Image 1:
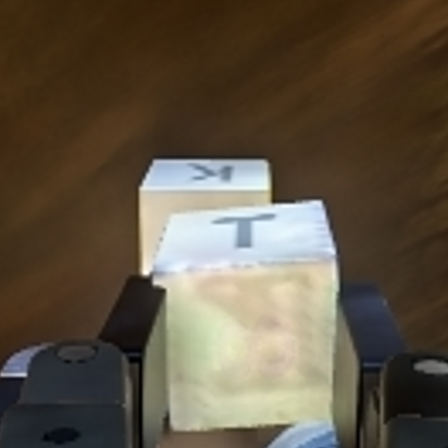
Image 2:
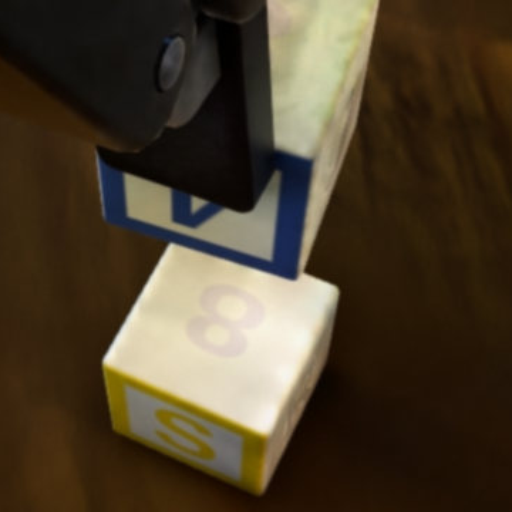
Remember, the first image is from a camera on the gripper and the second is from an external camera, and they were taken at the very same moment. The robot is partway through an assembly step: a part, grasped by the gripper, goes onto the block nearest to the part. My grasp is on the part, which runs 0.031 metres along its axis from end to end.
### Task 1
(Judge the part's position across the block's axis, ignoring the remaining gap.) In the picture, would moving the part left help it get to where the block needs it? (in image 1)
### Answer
Yes
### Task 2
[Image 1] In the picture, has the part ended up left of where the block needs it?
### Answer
No
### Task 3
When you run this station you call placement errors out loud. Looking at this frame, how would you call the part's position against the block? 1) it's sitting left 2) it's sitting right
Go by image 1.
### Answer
2
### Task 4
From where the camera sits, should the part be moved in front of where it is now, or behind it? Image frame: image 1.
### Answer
behind
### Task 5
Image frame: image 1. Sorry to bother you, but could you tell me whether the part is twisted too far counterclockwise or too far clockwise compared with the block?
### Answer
Counterclockwise
